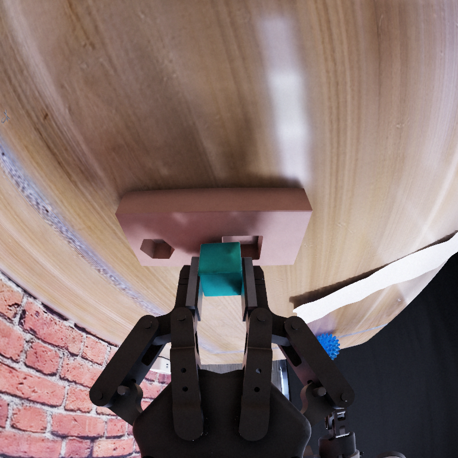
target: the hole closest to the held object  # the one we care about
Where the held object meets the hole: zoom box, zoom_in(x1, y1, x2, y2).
zoom_in(130, 190, 290, 350)
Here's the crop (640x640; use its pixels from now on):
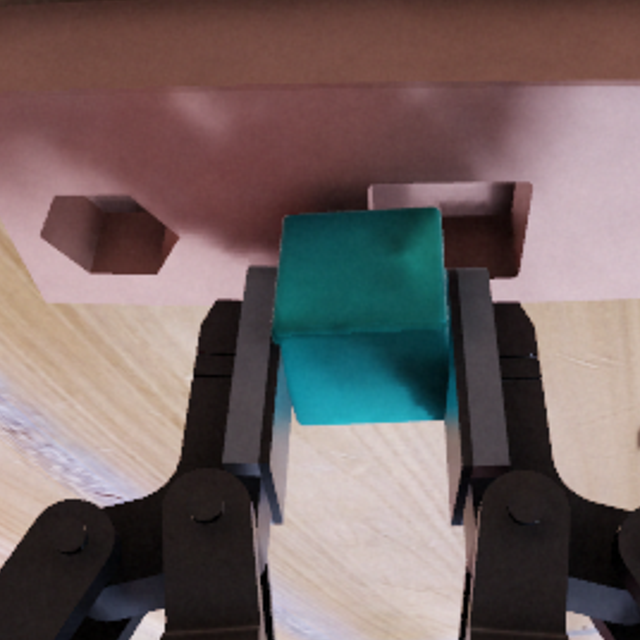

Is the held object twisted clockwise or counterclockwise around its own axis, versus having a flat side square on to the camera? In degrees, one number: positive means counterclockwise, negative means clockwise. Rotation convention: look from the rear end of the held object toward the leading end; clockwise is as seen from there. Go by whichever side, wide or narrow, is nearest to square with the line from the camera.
6

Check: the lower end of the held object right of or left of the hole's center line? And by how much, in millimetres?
left, 14 mm

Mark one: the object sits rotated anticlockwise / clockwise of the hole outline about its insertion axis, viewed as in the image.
anticlockwise

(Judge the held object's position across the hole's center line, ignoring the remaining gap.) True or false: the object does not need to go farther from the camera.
True

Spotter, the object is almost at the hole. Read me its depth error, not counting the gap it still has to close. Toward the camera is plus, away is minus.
-2 mm

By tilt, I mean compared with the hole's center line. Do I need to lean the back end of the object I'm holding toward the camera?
No.

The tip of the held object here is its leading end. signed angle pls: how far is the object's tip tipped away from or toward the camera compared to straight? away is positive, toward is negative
+6°
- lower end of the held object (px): (368, 261)
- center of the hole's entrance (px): (448, 234)
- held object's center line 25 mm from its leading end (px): (366, 378)
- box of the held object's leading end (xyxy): [281, 201, 445, 312]
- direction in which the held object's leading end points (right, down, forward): [-0.01, -0.66, 0.75]
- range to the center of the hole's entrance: 16.0 cm
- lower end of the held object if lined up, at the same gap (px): (449, 253)
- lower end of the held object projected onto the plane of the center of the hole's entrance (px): (368, 242)
